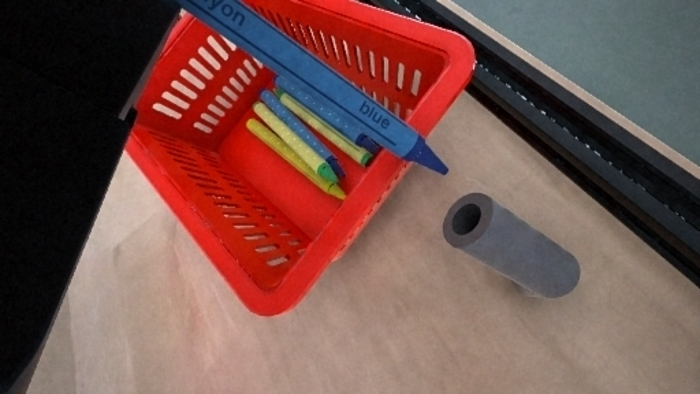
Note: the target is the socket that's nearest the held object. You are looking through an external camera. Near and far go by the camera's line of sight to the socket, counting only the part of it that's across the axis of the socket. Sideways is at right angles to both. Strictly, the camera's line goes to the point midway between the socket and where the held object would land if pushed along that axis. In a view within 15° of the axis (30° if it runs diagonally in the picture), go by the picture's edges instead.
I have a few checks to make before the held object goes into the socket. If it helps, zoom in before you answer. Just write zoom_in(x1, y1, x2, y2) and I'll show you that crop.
zoom_in(340, 50, 530, 240)
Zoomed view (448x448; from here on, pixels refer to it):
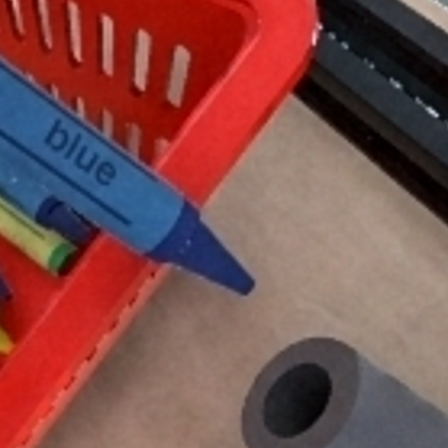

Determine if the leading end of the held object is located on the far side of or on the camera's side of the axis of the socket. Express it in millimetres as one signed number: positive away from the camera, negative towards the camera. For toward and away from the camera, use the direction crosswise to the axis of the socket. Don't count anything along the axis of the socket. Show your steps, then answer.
Leading end at [250, 289], socket at [295, 399]
Gap along the axis ≈ 10.1 mm
Pushed straight in, it lands at [309, 329]
Its miss has a component of 31.0 px away from the camera
Scale that way ≈ 5.74 px/mm
Offset = 31.0 / 5.74 = 5.4 mm
Answer: 5.4

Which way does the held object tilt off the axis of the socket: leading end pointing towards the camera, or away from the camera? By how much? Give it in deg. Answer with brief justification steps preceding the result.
If it were straight, the held object would be seen about 57° from end-on
It's seen about 60° from end-on
Its tail end leans 60 - 57 = 3° away from the camera, so its leading end points towards the camera
Answer: towards, 3 deg

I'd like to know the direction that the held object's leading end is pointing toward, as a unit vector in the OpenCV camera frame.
[0.82, 0.49, 0.29]

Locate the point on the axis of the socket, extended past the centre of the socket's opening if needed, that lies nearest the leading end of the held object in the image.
[233, 360]

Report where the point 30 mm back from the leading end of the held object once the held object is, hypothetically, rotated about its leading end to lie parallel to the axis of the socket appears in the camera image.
[39, 143]

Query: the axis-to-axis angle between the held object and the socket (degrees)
3 deg
